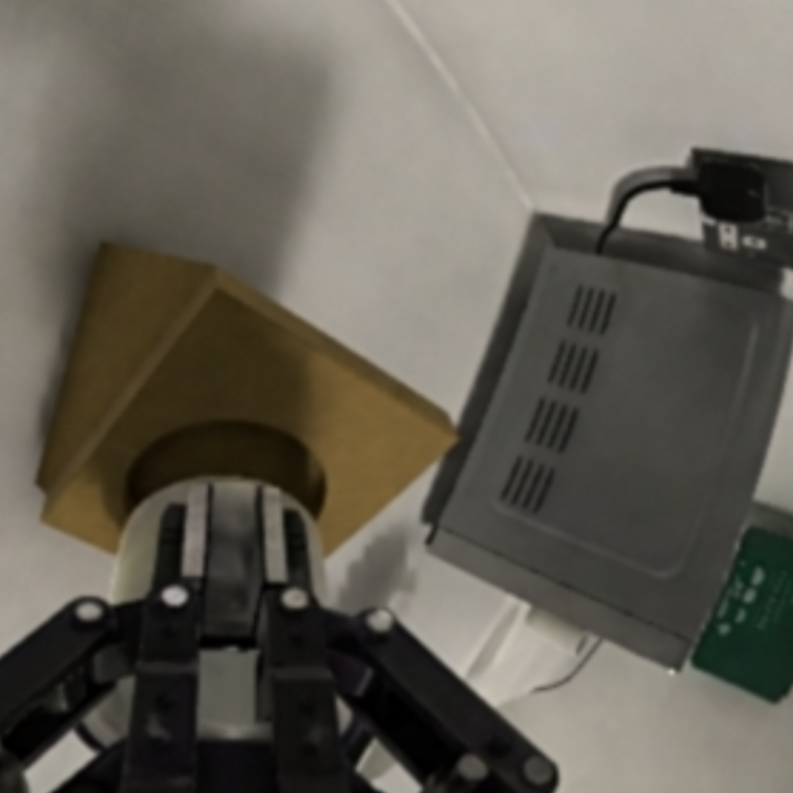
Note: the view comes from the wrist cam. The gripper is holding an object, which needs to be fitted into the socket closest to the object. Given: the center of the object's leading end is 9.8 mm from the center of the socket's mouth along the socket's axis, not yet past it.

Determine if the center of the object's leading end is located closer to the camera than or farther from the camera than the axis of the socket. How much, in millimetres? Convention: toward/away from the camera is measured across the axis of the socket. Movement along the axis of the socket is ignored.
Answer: 18.2 mm farther

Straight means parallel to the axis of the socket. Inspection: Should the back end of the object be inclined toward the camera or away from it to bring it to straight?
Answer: The back end should be inclined 5.2° away from the camera.

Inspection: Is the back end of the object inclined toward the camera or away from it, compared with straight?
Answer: The back end is inclined 5.2° toward the camera.

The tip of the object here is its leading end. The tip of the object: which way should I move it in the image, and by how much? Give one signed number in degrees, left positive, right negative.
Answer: 2.5°

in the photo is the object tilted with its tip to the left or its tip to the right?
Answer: right
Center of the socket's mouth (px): (224, 499)
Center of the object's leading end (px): (221, 549)
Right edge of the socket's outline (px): (326, 494)
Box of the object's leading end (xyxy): [125, 473, 317, 610]
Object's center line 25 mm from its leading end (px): (219, 595)
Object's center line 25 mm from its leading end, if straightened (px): (222, 598)
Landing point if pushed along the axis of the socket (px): (220, 531)
